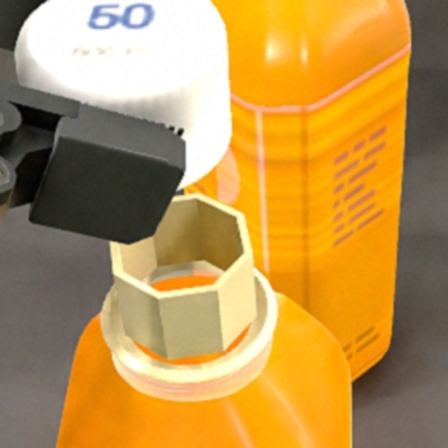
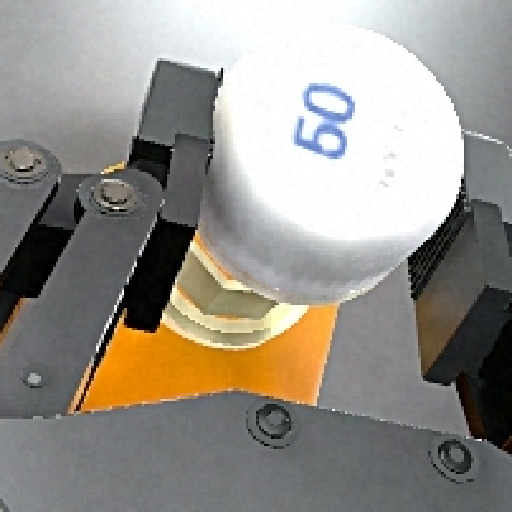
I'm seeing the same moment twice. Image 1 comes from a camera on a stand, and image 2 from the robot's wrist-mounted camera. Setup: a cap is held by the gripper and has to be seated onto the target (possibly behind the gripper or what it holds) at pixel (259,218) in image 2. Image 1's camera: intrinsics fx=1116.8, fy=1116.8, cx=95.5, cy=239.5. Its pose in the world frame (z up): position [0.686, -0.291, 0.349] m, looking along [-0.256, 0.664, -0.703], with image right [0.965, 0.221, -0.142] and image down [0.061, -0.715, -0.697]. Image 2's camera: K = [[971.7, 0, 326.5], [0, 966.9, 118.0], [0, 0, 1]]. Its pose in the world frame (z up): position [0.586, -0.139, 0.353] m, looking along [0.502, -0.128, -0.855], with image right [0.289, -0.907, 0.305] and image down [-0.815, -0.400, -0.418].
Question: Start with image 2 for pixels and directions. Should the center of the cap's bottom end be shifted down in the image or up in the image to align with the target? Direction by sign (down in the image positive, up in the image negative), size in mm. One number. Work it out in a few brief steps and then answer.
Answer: Leading end at (301, 193), target at (259, 218)
Gap along the axis ≈ 26.2 mm
Pushed straight on, it lands at (255, 250)
Its miss has a component of 31.8 px down in the image
Scale that way ≈ 5.81 px/mm
Offset = 31.8 / 5.81 = 5.5 mm
So: -5.5
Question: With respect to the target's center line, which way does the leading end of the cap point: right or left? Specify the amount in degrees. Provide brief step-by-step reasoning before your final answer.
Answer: Leading end at (301, 193)
20 mm back along its center line: (346, 131)
If it were straight, that would be at (348, 135)
The difference has a component of 1.6 px left
At about 7.9 px/mm, that's 1.6 / 7.9 = 0.2 mm
Its tail end leans asin(0.2 / 20) = 1° that way, so its leading end points right
So: 1° right
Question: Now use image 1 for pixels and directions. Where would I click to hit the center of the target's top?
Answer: (179, 243)
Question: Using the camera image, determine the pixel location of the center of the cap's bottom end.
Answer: (131, 135)
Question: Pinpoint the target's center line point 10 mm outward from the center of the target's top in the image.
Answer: (174, 203)
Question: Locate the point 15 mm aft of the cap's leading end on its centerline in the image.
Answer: (121, 59)
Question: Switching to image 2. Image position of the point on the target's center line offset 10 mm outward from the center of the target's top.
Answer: (275, 197)
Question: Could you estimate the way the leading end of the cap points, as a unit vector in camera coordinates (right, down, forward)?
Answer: [-0.30, 0.44, 0.85]
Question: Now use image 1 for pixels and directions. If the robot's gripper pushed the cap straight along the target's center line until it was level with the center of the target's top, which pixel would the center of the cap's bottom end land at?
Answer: (148, 246)
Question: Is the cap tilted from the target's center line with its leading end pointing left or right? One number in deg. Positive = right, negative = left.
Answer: -1
